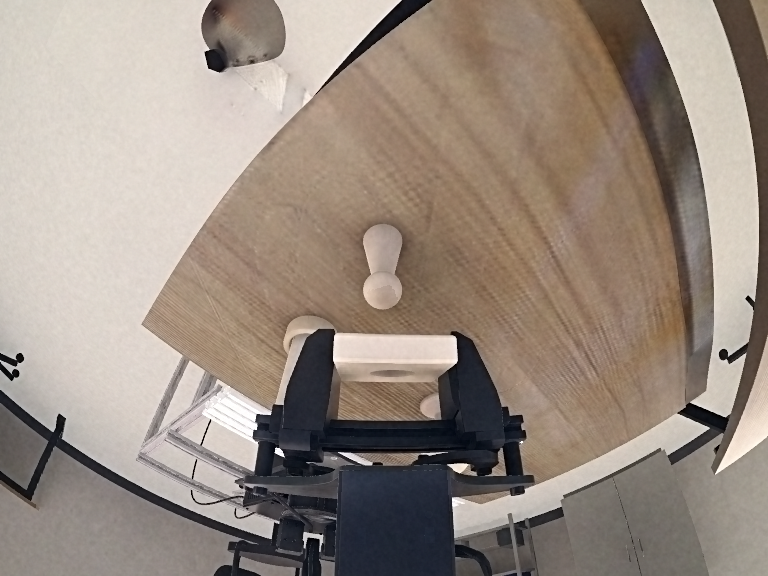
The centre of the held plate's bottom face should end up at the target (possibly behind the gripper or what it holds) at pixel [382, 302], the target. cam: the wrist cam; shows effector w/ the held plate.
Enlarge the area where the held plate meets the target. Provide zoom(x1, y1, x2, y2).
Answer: zoom(290, 260, 460, 430)
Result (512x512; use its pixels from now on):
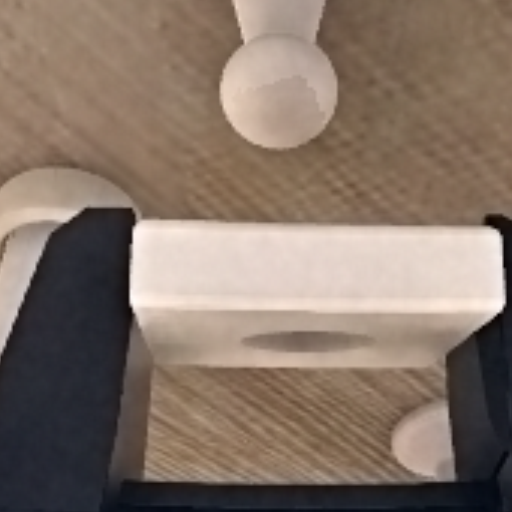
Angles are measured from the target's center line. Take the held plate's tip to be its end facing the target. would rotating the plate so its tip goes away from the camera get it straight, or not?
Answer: yes
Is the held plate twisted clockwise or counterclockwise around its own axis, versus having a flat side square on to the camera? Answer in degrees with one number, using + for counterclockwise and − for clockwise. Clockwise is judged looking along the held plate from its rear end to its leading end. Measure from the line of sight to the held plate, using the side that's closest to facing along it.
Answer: -5
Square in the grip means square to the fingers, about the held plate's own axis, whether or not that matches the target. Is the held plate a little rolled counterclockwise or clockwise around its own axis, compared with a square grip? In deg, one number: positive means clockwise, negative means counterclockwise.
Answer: +3
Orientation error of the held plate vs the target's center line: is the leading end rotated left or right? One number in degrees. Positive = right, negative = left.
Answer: +1
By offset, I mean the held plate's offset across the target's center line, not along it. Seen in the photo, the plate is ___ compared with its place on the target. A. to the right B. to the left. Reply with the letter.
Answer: A
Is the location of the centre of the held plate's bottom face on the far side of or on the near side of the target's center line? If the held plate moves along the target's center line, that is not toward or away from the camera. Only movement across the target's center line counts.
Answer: near side
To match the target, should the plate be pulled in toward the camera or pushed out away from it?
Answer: Pushed out
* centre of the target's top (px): (278, 126)
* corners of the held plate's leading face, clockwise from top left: (132, 215), (505, 222), (430, 304), (154, 299)
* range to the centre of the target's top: 17.1 cm
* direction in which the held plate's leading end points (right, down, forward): [0.01, -0.91, 0.40]
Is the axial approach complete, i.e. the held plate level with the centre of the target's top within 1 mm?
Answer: no
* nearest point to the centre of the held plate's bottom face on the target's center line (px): (278, 292)
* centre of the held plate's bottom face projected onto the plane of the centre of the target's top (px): (301, 103)
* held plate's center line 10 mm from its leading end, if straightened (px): (307, 325)
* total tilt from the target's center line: 29°
